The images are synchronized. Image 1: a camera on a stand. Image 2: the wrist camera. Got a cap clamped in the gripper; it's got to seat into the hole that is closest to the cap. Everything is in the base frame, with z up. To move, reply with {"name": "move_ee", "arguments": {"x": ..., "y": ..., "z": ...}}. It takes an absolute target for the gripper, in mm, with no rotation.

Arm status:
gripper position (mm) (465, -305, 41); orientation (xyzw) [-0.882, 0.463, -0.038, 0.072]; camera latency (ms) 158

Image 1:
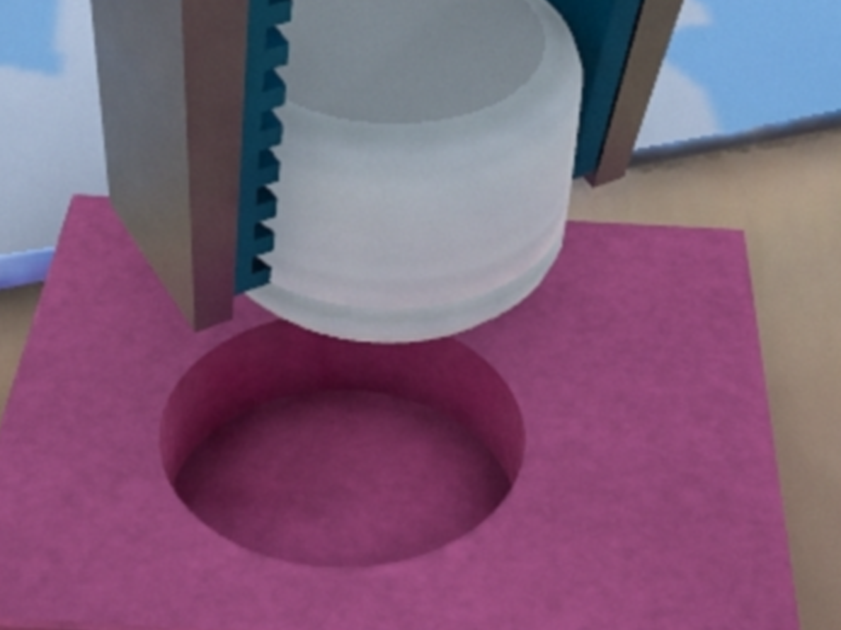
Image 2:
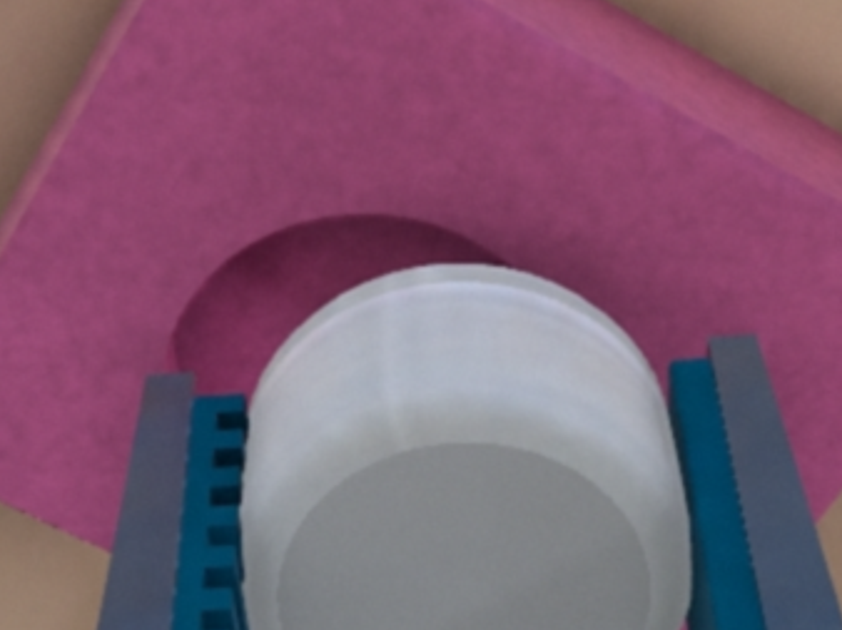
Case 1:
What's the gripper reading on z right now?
41

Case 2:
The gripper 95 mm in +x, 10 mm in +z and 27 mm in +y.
{"name": "move_ee", "arguments": {"x": 560, "y": -278, "z": 51}}

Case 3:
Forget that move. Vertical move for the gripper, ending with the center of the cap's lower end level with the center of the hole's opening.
{"name": "move_ee", "arguments": {"x": 465, "y": -305, "z": 25}}

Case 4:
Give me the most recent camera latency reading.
158 ms
